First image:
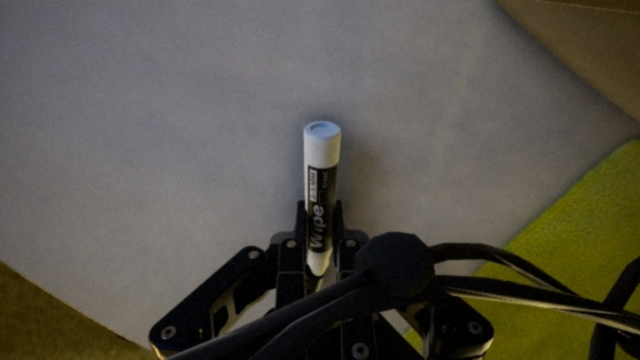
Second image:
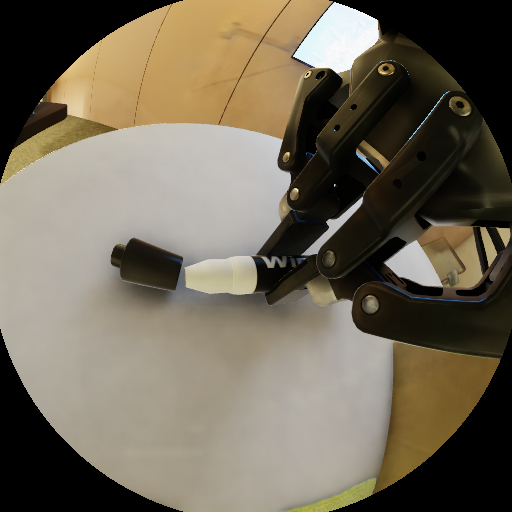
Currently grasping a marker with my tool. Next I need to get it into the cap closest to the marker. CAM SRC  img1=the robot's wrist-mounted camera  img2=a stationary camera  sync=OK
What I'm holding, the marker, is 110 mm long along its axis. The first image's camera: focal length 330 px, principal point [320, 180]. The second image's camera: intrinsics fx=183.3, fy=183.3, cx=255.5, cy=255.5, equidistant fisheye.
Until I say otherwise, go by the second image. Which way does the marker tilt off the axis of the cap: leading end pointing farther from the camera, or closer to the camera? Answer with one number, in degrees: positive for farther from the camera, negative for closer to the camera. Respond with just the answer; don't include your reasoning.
-3
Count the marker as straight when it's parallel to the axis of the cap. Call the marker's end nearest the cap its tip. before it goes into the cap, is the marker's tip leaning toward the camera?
yes
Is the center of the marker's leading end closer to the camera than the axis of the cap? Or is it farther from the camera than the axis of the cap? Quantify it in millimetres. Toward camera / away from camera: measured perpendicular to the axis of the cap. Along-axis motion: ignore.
Closer, 2.9 mm
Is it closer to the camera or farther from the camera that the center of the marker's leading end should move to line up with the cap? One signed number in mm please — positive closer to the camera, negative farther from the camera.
-2.9
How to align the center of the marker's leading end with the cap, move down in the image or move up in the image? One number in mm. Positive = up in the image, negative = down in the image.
0.6
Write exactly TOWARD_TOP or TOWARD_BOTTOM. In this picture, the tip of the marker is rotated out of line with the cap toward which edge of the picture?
TOWARD_BOTTOM
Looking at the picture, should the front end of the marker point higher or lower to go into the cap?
higher
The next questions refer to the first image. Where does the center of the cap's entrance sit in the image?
[314, 271]
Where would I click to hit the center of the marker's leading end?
[318, 271]
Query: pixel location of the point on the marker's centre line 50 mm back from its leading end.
[319, 217]
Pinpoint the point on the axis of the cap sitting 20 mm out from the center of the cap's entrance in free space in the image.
[322, 250]
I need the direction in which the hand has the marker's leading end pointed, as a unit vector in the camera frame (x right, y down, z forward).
[-0.02, 0.81, 0.59]
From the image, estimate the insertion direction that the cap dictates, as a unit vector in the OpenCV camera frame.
[-0.29, 0.82, 0.49]
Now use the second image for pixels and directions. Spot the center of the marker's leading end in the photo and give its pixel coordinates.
[185, 277]
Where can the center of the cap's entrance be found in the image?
[178, 273]
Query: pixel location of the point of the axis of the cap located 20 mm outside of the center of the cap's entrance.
[222, 285]
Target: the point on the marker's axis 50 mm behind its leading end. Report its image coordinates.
[287, 272]
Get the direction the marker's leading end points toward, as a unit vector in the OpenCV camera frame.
[-0.90, 0.00, -0.43]
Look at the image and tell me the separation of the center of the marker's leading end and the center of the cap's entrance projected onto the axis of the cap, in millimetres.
3.1 mm
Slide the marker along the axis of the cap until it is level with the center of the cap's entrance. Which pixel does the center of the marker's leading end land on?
[177, 275]
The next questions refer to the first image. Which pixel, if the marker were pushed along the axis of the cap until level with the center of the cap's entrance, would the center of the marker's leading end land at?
[316, 274]
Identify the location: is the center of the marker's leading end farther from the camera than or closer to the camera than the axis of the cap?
Closer
